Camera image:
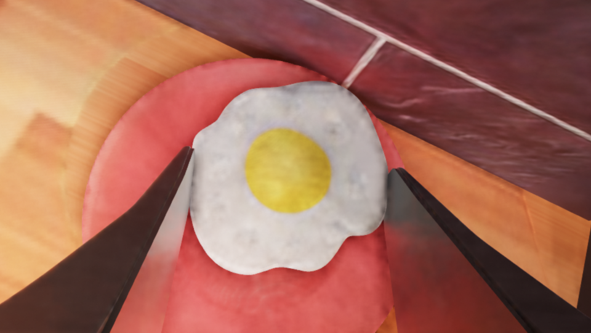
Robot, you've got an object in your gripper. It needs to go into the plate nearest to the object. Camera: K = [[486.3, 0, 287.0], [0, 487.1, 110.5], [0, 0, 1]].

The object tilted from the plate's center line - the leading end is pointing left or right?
Right
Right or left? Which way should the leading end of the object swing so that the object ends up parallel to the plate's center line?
Left
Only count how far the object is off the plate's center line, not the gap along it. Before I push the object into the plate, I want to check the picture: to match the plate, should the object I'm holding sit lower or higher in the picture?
lower
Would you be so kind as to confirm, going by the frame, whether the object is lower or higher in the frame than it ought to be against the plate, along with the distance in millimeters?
Higher, 9.1 mm
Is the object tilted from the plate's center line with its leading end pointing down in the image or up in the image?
Up
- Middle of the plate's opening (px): [262, 209]
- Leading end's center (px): [287, 173]
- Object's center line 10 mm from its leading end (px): [291, 168]
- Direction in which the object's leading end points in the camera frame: [-0.11, 0.26, 0.96]
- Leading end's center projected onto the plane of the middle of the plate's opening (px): [282, 179]
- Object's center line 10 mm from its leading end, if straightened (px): [293, 166]
